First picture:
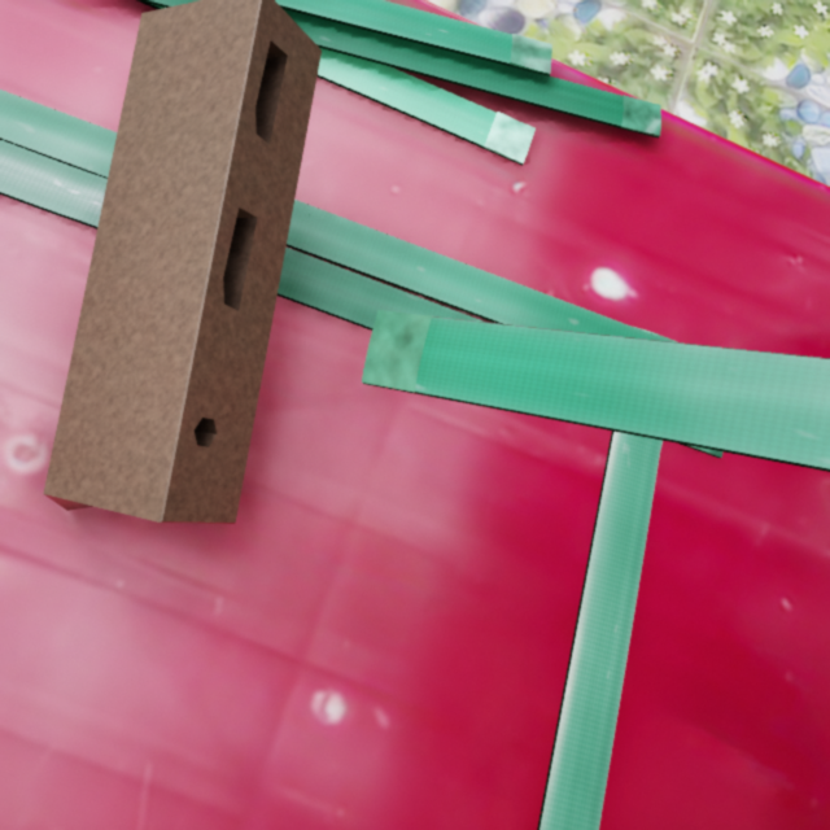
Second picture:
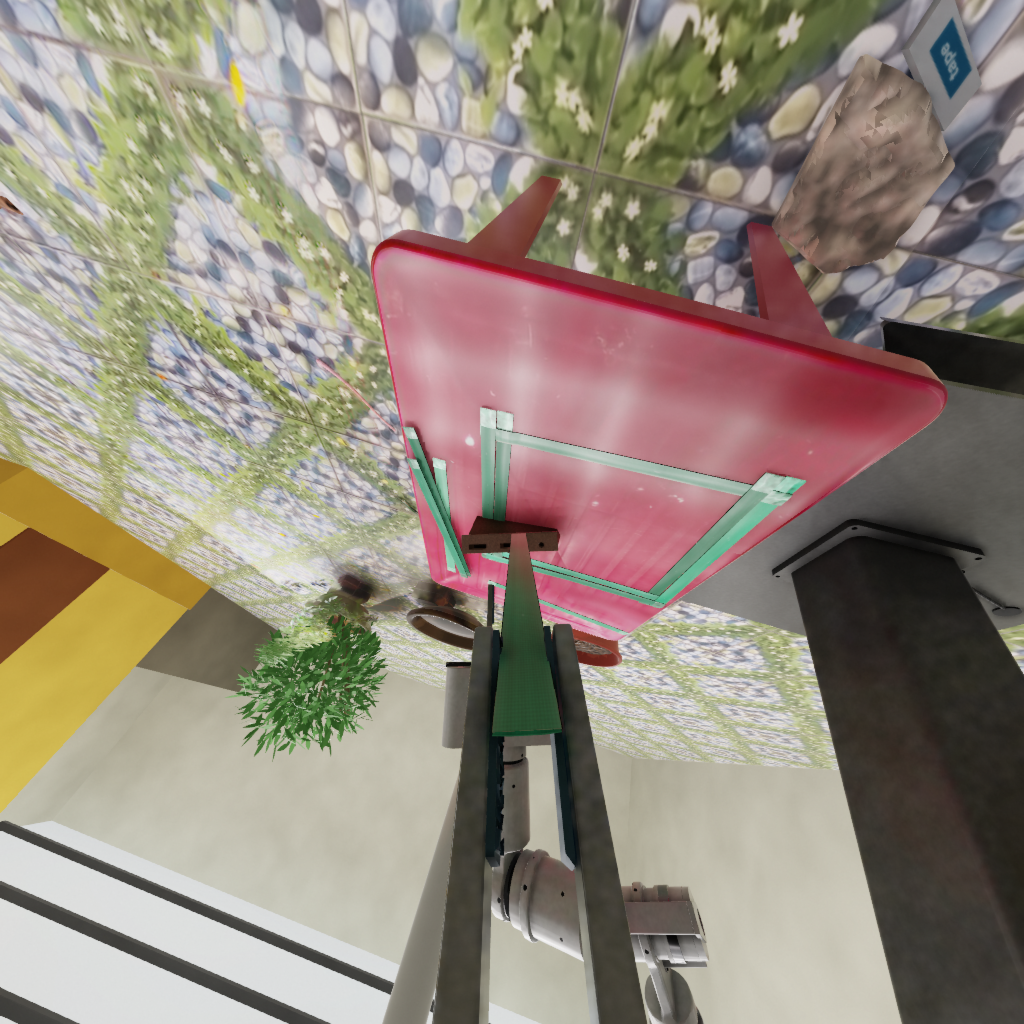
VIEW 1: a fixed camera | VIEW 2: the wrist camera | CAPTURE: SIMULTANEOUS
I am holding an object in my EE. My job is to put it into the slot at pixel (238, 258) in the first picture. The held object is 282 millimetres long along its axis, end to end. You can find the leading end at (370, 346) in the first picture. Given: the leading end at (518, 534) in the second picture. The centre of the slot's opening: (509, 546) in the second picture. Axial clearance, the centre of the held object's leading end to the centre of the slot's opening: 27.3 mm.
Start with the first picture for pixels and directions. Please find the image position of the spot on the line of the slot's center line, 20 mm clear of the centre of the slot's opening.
(316, 259)

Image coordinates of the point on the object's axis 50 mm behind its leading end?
(596, 379)

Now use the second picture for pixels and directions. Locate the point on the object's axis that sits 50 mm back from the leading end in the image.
(519, 542)

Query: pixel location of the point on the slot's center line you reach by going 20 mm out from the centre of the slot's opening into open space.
(507, 546)

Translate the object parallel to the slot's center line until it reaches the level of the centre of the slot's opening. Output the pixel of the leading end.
(520, 533)

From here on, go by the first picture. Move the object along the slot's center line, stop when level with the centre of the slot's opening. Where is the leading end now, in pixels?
(267, 338)

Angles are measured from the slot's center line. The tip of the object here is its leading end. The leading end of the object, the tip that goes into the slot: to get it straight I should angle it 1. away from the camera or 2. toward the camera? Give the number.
2

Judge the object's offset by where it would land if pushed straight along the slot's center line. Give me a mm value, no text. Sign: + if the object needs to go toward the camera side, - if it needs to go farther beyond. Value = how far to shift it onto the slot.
9.7

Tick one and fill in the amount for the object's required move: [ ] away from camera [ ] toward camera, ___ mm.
Toward camera, 9.7 mm

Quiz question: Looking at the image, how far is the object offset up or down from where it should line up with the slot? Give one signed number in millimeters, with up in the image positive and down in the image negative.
-16.9 mm

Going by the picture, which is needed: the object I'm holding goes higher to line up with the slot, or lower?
higher

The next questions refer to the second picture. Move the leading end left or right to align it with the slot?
Left
